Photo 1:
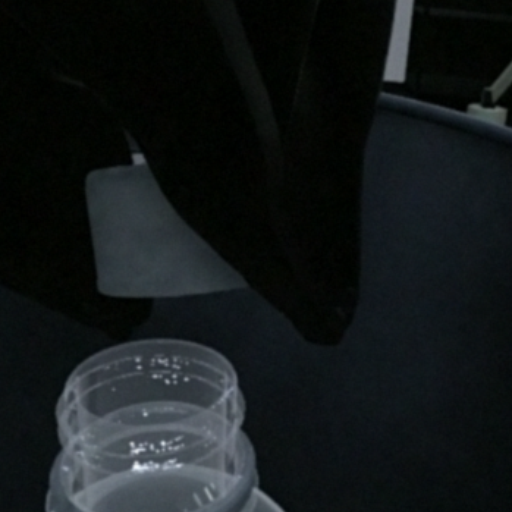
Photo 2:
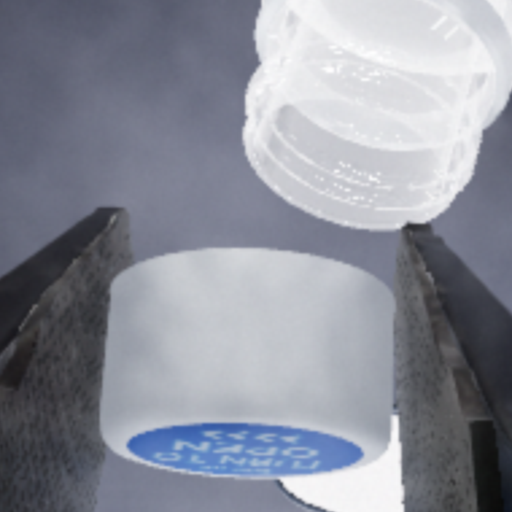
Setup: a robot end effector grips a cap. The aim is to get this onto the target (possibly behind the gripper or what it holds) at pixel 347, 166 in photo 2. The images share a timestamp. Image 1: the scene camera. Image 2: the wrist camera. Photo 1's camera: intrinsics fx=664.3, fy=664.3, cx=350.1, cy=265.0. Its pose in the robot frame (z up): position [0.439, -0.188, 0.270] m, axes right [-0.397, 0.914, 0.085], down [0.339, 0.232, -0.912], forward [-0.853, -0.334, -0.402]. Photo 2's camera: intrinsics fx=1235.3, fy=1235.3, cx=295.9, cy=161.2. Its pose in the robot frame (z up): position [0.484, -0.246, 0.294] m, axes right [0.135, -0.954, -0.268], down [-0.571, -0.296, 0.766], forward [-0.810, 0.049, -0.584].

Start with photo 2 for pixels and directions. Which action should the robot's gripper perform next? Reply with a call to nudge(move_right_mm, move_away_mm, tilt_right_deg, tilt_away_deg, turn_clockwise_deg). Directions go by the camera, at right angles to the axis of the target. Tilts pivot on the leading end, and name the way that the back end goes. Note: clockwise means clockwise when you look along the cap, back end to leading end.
nudge(5.3, -6.9, -15, -9, 0)
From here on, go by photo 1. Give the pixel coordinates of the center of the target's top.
(153, 379)
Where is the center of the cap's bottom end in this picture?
(210, 274)
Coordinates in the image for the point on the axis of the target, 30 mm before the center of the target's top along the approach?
(145, 188)
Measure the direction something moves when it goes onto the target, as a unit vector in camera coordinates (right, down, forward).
[-0.08, 0.91, 0.40]
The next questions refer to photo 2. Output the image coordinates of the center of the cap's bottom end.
(252, 300)
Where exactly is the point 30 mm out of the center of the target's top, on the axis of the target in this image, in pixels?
(272, 401)
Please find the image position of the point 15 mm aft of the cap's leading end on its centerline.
(245, 437)
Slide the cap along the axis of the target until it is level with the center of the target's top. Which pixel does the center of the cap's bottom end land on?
(292, 184)
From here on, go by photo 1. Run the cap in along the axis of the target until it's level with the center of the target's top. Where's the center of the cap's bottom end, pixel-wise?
(210, 368)
